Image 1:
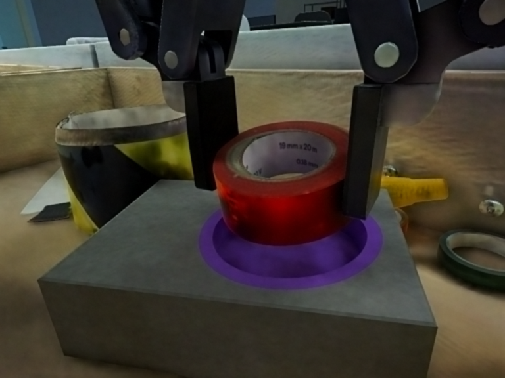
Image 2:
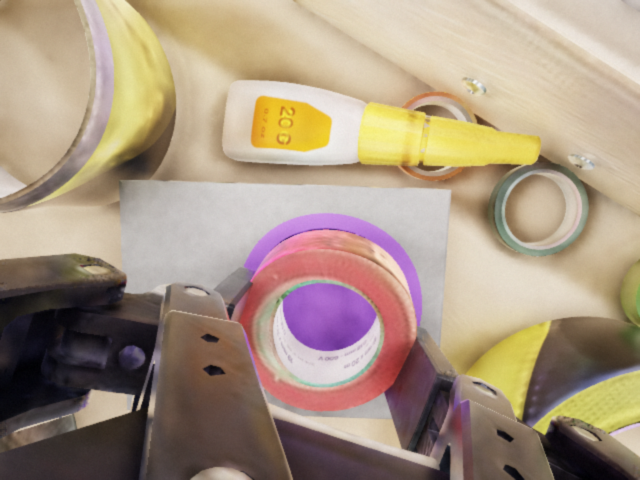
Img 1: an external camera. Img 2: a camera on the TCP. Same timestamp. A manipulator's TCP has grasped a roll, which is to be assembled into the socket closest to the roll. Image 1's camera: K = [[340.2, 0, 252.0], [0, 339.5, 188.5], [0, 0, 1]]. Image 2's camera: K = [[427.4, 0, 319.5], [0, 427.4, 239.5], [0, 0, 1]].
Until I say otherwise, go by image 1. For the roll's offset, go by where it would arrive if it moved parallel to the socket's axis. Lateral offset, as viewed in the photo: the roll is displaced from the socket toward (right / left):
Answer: Right
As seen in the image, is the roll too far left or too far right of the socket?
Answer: Too far right
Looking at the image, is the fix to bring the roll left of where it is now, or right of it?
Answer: The fix is to bring it left.
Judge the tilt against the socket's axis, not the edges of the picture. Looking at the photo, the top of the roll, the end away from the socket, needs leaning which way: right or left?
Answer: right
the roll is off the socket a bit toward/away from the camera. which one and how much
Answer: away, 4.1 mm
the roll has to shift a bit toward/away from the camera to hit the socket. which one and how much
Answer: toward, 4.1 mm
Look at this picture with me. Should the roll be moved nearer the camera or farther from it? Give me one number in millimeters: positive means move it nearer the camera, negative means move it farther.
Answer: +4.1 mm
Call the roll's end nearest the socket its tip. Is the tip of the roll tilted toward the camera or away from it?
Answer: away
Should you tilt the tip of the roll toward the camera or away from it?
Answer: toward
